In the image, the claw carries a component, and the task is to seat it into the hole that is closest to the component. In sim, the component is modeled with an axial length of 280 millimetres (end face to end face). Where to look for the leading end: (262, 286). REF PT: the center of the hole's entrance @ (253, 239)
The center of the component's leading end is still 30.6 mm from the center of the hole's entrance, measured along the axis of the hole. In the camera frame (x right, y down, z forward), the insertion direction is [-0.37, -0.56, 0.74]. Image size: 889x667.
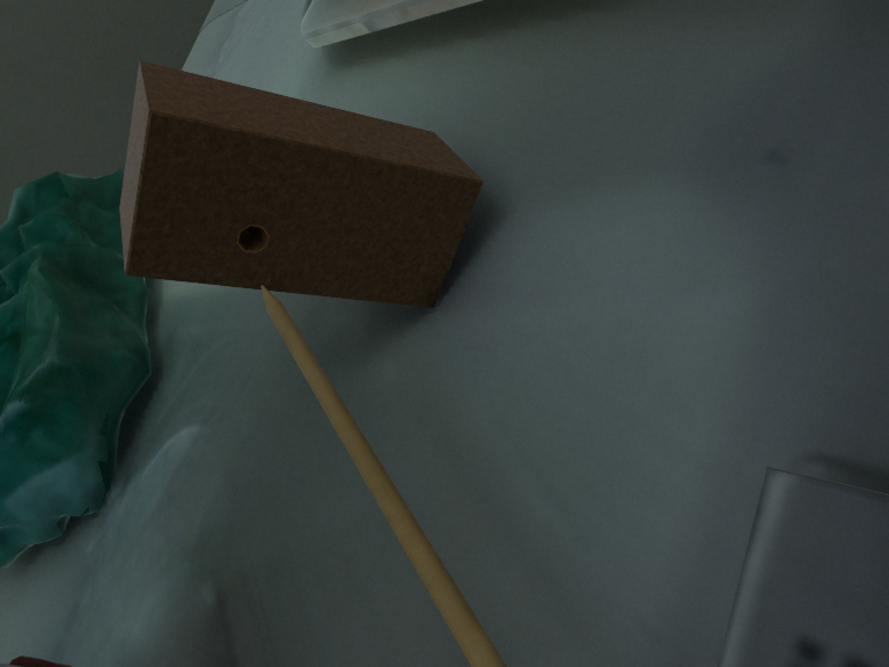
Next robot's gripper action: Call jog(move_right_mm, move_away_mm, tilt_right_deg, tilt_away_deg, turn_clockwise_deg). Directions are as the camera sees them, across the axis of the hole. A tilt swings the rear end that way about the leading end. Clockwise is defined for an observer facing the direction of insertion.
jog(2.1, 3.0, -6, 2, 0)
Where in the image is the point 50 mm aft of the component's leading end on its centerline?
(325, 392)
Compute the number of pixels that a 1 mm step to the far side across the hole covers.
3.0
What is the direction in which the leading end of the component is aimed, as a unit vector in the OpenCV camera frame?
[-0.46, -0.50, 0.73]
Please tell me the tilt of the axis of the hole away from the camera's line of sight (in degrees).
29°
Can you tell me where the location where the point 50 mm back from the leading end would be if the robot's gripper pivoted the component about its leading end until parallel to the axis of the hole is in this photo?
(305, 407)
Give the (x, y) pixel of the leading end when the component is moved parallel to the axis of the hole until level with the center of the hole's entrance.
(243, 232)
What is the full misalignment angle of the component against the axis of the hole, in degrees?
6°
